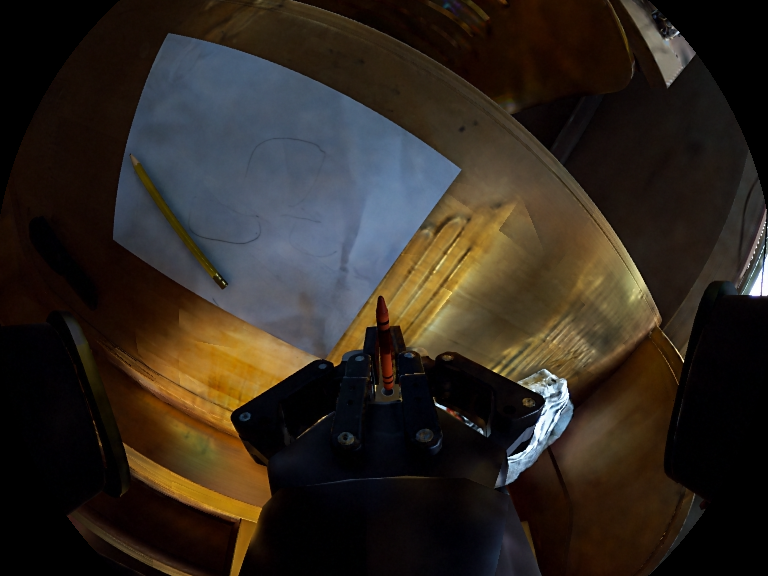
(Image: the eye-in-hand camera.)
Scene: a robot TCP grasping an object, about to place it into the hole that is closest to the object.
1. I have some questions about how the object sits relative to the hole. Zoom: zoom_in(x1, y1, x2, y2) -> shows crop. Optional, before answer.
zoom_in(350, 340, 450, 440)
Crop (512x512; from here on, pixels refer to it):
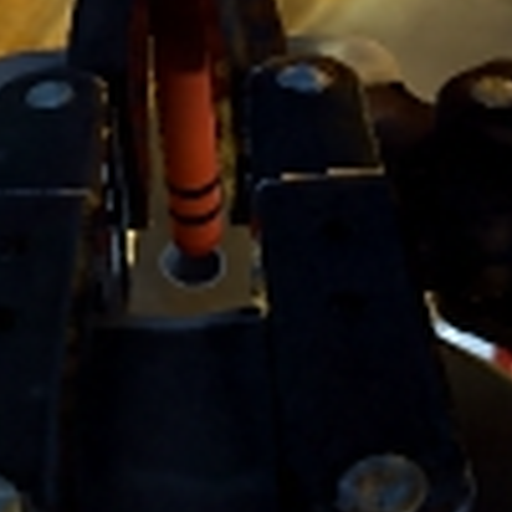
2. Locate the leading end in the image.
(197, 237)
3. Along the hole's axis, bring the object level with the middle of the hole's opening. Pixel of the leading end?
(191, 272)
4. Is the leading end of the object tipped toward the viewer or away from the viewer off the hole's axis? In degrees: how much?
away, 3°
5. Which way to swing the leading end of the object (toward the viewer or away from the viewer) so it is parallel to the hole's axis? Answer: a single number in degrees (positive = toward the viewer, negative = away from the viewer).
3
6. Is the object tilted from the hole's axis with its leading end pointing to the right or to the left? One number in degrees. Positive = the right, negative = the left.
8
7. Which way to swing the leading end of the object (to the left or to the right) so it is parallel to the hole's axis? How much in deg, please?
left, 8°
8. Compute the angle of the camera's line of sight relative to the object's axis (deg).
38°
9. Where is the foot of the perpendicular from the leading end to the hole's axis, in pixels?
(198, 228)
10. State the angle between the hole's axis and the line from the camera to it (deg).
39°
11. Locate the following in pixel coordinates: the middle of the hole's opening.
(192, 263)
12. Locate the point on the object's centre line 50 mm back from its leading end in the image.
(176, 5)
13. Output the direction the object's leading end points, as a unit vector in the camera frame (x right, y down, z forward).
[0.06, 0.85, 0.52]
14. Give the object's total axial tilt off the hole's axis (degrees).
9°
